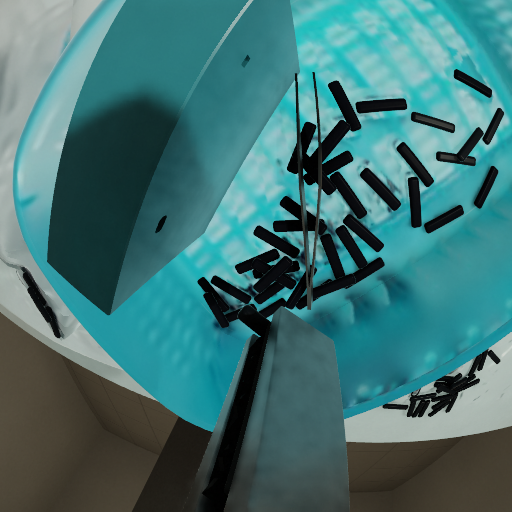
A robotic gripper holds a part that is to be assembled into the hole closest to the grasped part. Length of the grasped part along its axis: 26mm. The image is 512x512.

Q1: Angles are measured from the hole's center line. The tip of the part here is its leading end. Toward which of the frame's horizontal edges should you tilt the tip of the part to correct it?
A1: Toward the bottom edge
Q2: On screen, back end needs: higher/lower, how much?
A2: Higher, 8°
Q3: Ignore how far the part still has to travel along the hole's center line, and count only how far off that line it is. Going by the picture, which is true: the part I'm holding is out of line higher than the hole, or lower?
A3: lower
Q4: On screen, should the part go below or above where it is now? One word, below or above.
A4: above
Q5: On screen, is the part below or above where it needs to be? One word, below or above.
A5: below
